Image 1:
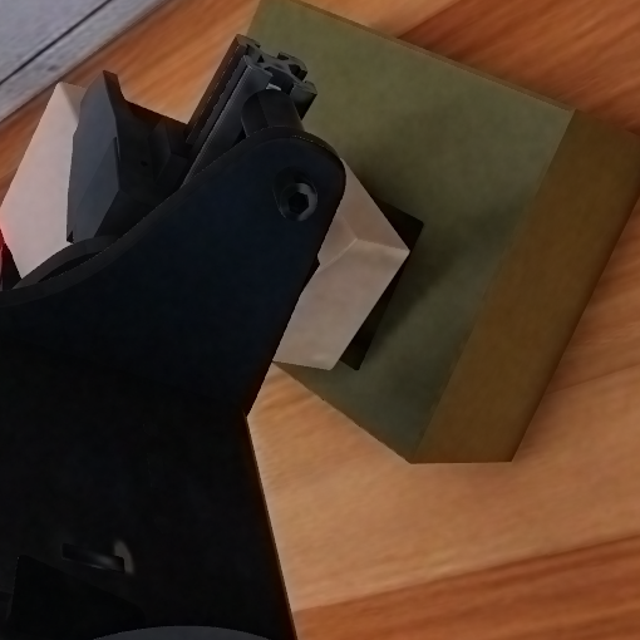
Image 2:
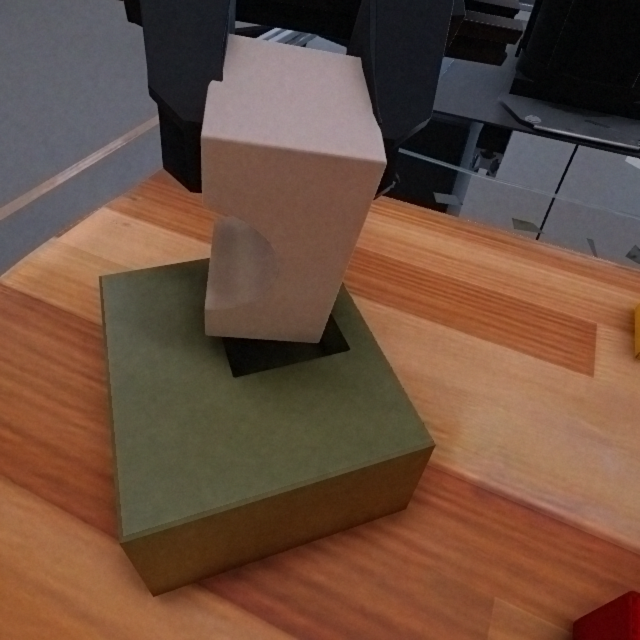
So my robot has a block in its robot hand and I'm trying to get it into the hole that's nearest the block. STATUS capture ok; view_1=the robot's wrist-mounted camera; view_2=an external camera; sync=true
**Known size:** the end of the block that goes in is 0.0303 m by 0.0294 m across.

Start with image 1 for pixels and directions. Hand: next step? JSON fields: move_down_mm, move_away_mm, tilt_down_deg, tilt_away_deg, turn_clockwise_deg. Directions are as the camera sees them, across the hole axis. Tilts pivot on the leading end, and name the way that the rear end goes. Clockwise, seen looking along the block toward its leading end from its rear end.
{"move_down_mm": 0.3, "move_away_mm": 6.0, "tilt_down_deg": 1, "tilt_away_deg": -14, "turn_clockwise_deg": -16}
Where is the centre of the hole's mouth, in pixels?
[332, 265]
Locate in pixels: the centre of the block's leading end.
[338, 264]
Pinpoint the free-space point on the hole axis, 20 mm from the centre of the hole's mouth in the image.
[267, 253]
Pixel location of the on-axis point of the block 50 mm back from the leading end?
[110, 218]
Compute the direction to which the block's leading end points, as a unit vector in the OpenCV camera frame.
[0.85, 0.18, 0.50]
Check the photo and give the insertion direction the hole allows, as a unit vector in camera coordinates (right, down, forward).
[0.70, 0.15, 0.70]
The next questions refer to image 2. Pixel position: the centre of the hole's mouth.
[277, 322]
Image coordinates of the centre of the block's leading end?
[264, 294]
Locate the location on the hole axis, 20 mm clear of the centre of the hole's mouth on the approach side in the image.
[277, 267]
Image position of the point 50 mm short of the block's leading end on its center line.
[291, 151]
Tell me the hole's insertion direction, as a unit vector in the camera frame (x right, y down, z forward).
[-0.06, 0.69, 0.72]
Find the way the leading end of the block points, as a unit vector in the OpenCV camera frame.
[-0.20, 0.51, 0.83]
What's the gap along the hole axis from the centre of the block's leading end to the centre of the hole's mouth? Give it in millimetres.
6.1 mm
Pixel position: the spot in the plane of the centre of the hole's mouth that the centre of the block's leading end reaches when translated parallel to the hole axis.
[265, 310]
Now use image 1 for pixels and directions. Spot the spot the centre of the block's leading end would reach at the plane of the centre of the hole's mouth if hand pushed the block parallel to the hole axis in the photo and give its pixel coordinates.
[356, 267]
